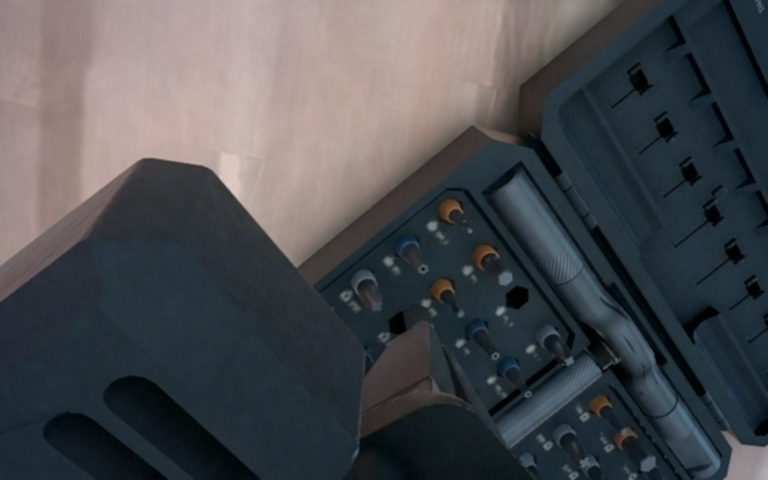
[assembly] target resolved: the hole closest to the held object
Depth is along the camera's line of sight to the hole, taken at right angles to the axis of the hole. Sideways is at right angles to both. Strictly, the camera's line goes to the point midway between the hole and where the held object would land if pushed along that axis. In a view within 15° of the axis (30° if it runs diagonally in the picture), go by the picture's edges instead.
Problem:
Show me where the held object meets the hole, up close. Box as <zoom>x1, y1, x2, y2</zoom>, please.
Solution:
<zoom>360, 230, 490, 360</zoom>
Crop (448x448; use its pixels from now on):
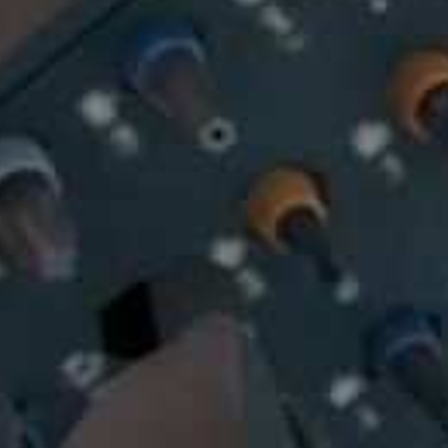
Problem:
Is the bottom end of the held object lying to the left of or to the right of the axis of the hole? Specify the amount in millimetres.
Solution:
right, 4.5 mm
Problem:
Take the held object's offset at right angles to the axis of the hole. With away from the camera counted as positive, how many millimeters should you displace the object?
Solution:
7.4 mm
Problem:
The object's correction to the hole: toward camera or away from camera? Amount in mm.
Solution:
Away from camera, 7.4 mm.
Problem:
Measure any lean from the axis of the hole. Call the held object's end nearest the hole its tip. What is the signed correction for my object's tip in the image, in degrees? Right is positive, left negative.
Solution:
-6.6°
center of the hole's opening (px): (143, 322)
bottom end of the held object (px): (190, 288)
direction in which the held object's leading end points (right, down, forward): [-0.15, -0.42, 0.89]
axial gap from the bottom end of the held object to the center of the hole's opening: 10.8 mm
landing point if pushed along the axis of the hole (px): (150, 226)
